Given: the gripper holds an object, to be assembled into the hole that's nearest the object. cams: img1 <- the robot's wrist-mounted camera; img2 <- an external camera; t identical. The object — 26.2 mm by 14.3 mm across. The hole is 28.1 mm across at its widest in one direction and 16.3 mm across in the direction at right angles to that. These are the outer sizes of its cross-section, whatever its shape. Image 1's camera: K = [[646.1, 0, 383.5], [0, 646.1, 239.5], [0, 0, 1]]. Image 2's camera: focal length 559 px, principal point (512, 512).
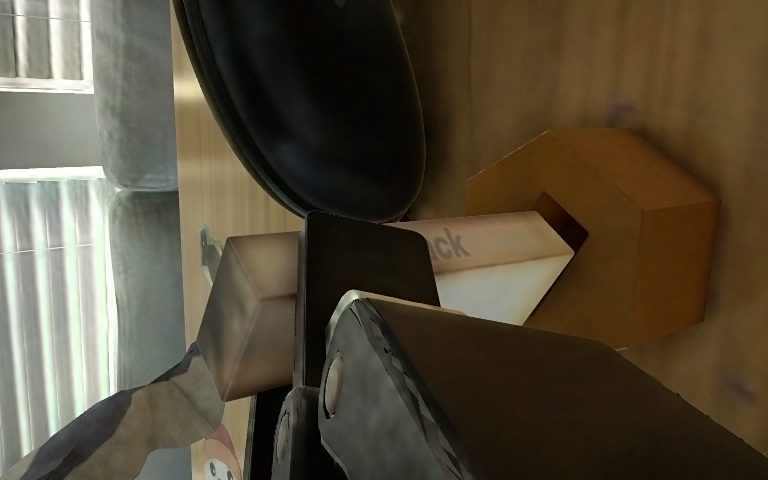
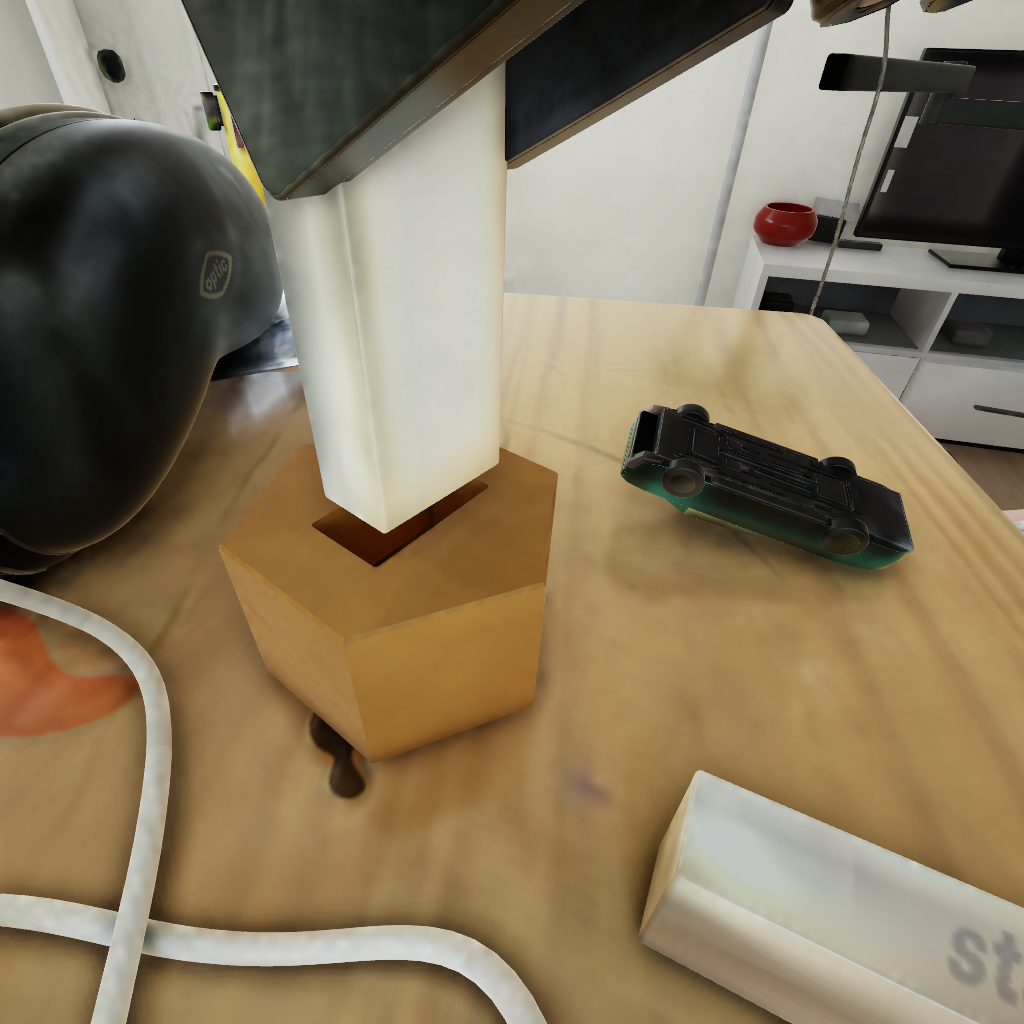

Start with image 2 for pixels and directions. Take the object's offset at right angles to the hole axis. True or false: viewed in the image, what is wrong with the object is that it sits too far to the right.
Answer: True
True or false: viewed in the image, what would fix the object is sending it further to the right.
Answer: False
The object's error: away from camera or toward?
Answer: Toward the camera.
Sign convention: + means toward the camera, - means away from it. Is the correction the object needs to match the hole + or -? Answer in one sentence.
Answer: The correction is -.
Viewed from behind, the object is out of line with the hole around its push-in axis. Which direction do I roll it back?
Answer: Counterclockwise
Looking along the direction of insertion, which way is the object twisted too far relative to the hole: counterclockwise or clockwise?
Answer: clockwise
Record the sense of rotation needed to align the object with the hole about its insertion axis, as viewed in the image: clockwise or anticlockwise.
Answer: anticlockwise
